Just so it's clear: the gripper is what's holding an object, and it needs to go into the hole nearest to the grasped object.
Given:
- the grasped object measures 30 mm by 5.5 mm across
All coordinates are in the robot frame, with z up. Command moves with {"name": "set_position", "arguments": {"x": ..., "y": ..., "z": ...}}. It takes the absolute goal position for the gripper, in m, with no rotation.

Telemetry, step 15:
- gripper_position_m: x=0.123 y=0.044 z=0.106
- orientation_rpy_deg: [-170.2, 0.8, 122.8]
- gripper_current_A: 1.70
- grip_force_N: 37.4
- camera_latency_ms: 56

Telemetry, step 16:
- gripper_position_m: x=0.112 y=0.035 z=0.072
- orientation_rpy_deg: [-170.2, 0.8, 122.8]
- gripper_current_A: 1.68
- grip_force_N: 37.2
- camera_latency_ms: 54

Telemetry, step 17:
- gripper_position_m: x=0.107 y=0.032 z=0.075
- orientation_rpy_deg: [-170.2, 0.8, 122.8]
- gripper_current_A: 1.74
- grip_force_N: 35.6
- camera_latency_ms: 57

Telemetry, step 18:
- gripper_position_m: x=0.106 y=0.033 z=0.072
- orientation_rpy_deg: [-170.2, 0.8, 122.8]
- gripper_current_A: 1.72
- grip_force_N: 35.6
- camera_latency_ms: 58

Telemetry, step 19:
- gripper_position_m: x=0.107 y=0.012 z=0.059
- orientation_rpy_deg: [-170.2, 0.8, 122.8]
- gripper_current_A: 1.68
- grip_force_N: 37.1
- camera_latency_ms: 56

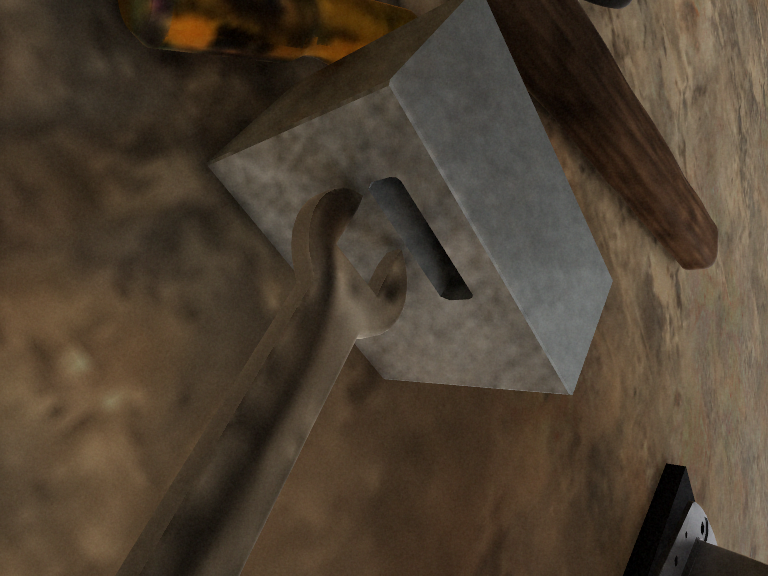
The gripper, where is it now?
x=0.107 y=0.012 z=0.059
